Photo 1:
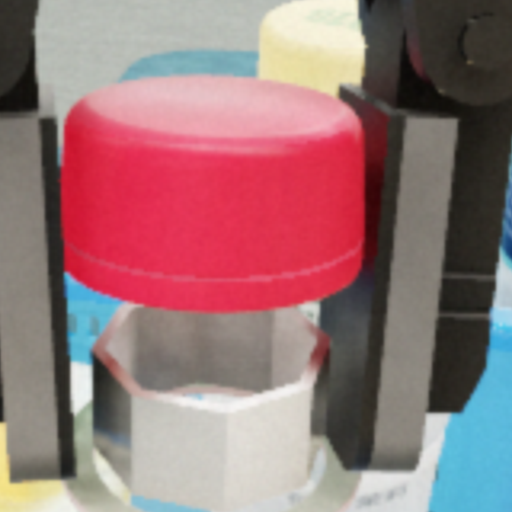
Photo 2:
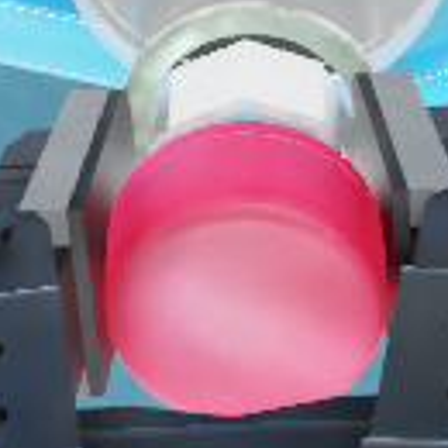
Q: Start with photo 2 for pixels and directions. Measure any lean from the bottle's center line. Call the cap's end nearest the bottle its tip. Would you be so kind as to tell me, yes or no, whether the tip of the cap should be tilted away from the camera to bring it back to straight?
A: No

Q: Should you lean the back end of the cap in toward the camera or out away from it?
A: away
